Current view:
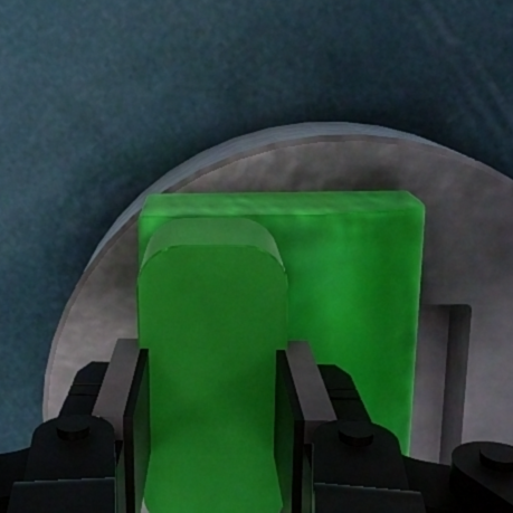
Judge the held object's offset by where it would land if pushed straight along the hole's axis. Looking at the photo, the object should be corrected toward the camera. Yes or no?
No
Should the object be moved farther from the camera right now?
Yes
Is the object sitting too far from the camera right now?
No
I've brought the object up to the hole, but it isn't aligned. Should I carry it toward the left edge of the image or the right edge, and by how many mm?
The right edge, 6.4 mm
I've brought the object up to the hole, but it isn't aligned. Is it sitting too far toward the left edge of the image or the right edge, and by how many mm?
The left edge, 6.4 mm
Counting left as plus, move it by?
-6.4 mm
